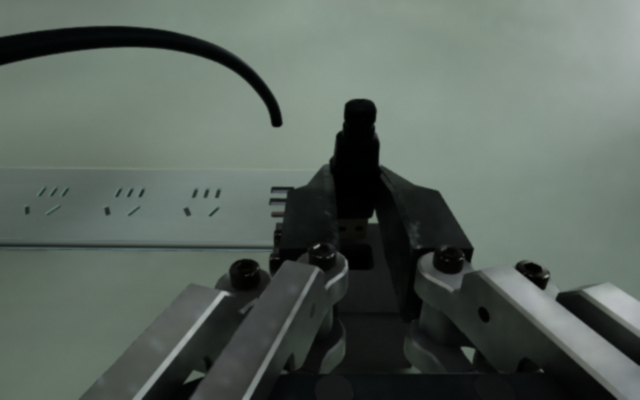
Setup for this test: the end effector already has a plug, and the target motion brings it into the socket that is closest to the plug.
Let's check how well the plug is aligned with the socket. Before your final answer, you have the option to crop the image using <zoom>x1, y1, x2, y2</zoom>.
<zoom>220, 110, 440, 330</zoom>
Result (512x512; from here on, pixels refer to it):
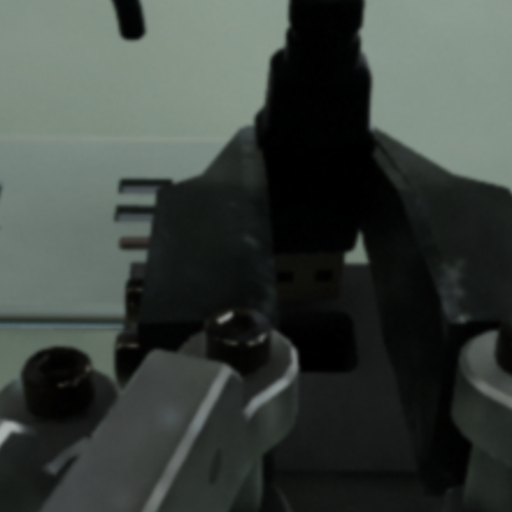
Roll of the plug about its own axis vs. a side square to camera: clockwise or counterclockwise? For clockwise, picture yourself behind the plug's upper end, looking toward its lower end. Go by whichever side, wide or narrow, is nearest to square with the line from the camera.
counterclockwise
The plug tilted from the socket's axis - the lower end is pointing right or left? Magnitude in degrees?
0°
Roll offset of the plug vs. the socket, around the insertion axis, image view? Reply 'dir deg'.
ccw 3
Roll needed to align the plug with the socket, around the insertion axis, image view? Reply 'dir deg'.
cw 3
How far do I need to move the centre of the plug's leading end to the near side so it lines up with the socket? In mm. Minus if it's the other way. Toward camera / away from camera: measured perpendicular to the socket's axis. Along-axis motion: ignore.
10.0
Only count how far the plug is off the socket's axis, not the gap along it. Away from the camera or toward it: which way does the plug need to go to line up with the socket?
toward
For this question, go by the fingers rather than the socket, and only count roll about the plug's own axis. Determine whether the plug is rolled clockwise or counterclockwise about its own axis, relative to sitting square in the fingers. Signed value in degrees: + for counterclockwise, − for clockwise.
2
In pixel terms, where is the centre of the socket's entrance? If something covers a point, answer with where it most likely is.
(294, 340)
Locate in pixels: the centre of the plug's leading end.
(300, 289)
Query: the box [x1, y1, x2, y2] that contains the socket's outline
[233, 310, 359, 372]
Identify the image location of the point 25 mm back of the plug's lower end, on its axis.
(311, 172)
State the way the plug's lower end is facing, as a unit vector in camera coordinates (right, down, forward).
[-0.01, 0.71, 0.70]
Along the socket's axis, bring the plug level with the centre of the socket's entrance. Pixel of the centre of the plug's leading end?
(300, 290)
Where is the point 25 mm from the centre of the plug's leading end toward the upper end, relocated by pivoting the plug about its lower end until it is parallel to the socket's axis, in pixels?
(310, 172)
